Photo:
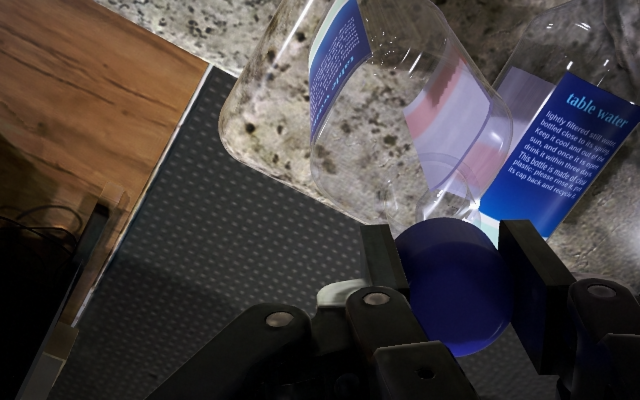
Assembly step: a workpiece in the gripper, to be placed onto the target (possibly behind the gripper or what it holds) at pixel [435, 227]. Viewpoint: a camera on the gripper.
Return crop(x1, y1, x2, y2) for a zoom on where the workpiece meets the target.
crop(320, 150, 560, 390)
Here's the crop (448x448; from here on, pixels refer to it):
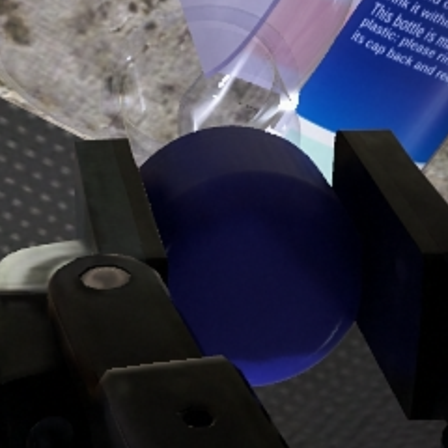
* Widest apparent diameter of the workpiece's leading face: 222 px
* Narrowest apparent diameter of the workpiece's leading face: 197 px
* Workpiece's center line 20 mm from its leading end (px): (254, 295)
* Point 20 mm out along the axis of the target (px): (242, 227)
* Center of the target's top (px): (215, 144)
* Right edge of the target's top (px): (300, 119)
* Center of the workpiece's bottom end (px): (223, 228)
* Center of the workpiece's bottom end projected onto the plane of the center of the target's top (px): (207, 173)
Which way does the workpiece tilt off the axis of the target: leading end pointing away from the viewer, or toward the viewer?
Away
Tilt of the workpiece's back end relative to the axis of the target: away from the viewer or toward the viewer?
Toward
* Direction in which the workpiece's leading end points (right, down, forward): [-0.02, -0.32, 0.95]
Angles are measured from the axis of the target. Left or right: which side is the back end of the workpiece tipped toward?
Right
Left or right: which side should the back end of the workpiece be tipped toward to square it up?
Left
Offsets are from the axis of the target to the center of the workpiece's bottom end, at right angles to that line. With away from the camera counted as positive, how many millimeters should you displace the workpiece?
-4.7 mm
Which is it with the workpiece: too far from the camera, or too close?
Too far from the camera, 4.7 mm.
